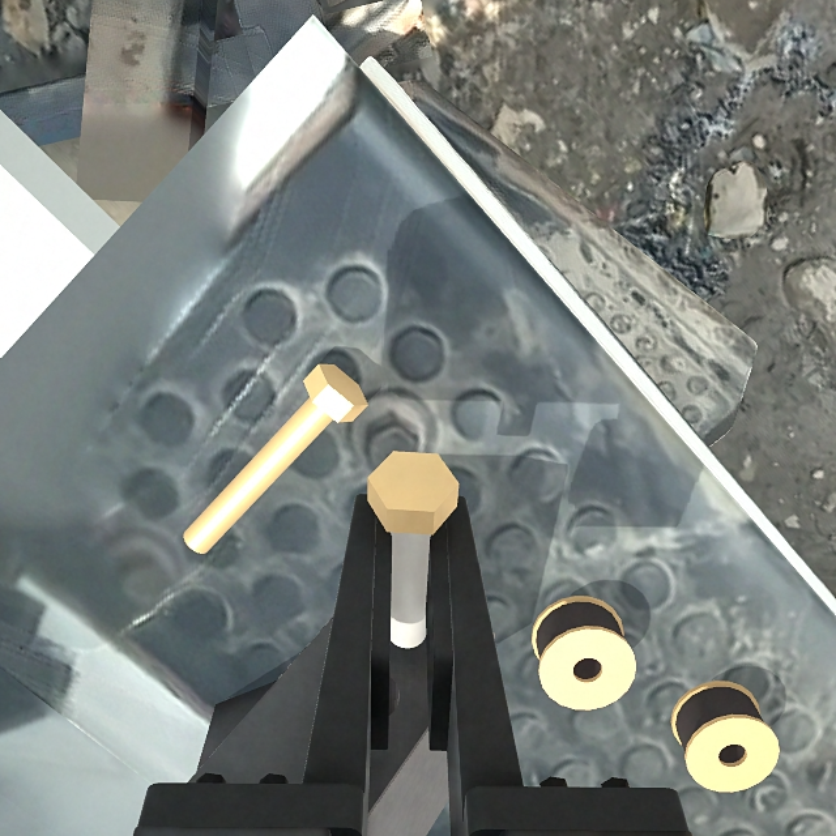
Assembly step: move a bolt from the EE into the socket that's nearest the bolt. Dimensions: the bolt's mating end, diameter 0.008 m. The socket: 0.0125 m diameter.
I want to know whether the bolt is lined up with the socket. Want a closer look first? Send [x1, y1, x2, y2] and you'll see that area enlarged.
[290, 490, 560, 760]
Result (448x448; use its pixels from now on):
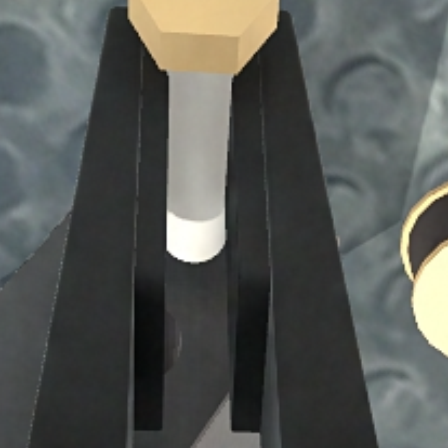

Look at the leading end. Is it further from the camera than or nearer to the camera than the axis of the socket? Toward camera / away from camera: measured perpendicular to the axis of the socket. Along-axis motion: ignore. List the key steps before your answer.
Leading end at [193, 236], socket at [130, 341]
Gap along the axis ≈ 7.3 mm
Pushed straight in, it lands at [192, 272]
Its miss has a component of 69.2 px further from the camera
Scale that way ≈ 6.65 px/mm
Offset = 69.2 / 6.65 = 10.4 mm
Answer: further

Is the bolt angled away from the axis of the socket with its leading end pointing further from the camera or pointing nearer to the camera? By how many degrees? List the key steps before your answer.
Leading end at [193, 236]
30 mm back along its center line: [200, 82]
If it were straight, that would be at [201, 66]
The difference has a component of 15.1 px nearer to the camera
At about 6.37 px/mm, that's 15.1 / 6.37 = 2.4 mm
Its tail end leans asin(2.4 / 30) = 5° that way, so its leading end points further from the camera
Answer: further, 5°

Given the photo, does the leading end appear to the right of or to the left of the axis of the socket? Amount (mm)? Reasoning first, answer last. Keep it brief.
Leading end at [193, 236], socket at [130, 341]
Gap along the axis ≈ 7.3 mm
Pushed straight in, it lands at [192, 272]
Its miss has a component of 59.8 px to the right
Scale that way ≈ 7.97 px/mm
Offset = 59.8 / 7.97 = 7.5 mm
Answer: right, 7.5 mm

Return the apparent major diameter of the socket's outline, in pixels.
102 px

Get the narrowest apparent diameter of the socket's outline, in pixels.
87 px

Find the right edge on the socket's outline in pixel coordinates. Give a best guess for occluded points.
[181, 341]

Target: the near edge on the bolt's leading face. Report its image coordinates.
[193, 263]

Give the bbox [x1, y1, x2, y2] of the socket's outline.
[79, 298, 181, 385]

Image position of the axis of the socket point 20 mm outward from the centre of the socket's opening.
[131, 236]

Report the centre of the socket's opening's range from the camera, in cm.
20.0 cm
